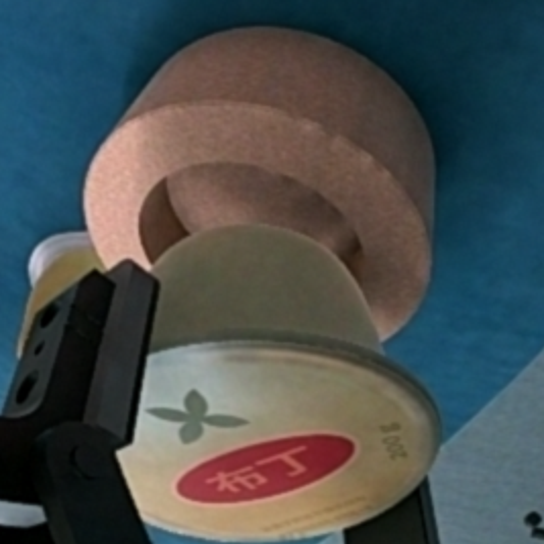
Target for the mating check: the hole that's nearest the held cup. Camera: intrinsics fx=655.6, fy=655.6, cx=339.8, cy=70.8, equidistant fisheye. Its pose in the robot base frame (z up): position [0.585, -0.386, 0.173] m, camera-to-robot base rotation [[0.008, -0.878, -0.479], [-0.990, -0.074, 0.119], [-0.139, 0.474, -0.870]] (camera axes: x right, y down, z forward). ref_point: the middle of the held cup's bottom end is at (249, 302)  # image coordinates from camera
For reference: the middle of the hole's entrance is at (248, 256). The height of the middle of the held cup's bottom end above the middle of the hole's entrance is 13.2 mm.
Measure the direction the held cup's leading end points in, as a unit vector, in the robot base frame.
[-0.09, 0.25, -0.96]
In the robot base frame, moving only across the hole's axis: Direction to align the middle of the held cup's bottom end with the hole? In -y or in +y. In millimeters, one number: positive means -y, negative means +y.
-3.4
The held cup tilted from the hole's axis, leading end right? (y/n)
No
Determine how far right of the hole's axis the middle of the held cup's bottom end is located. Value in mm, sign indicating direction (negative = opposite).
4.3
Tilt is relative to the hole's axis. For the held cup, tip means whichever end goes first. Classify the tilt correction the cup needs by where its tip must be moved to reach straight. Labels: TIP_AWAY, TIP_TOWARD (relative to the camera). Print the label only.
TIP_TOWARD
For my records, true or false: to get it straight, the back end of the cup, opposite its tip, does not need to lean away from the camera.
False
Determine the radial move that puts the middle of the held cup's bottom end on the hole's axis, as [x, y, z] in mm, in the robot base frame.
[3.4, 3.4, 0.0]
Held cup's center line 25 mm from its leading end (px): (250, 375)
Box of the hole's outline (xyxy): [138, 162, 365, 331]
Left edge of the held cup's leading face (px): (147, 280)
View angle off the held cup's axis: 43°
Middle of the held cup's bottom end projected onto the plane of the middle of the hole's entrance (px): (261, 266)
